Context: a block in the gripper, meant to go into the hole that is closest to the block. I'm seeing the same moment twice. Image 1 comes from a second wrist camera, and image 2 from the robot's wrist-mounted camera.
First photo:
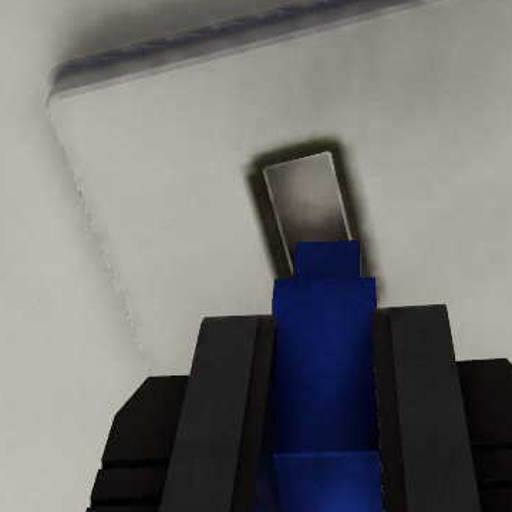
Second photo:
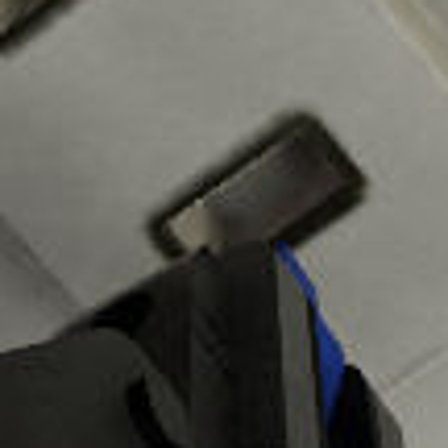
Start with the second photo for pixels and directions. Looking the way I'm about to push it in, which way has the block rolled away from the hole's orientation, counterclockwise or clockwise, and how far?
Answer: Clockwise, 8°.

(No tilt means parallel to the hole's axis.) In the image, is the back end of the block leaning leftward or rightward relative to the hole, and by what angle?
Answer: Rightward, 11°
